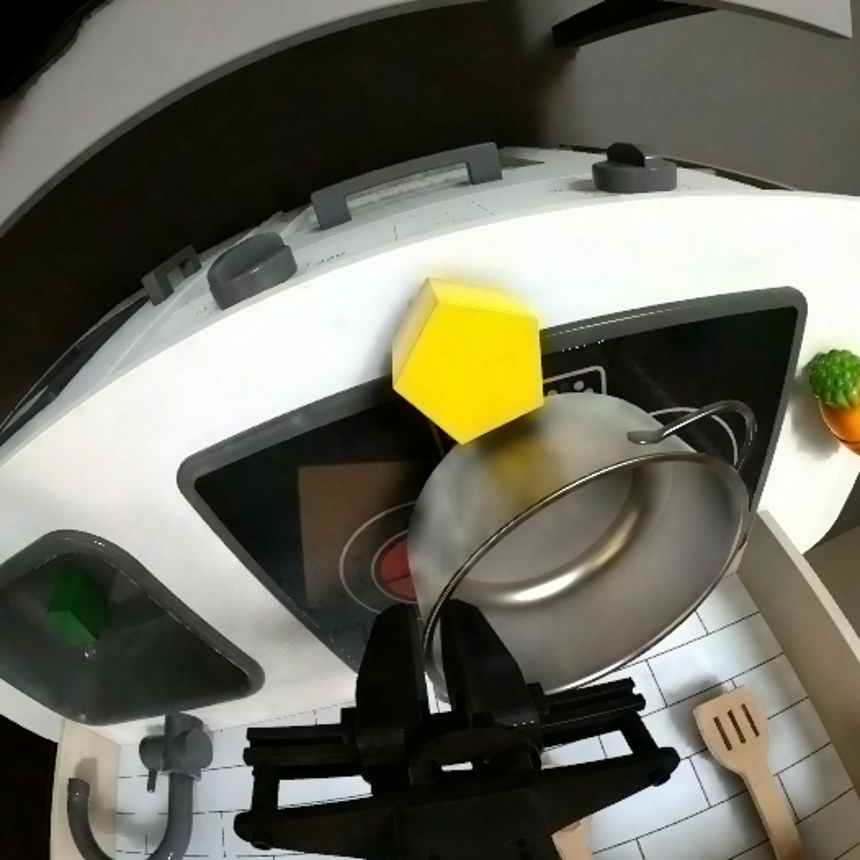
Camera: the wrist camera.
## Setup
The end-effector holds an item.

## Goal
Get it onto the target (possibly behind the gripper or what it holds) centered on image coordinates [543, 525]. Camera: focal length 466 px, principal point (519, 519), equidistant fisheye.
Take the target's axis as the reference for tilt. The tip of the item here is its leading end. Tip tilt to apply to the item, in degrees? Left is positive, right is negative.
-7°
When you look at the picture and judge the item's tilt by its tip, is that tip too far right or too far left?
The tip is too far left.
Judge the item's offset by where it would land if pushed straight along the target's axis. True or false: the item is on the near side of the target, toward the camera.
True
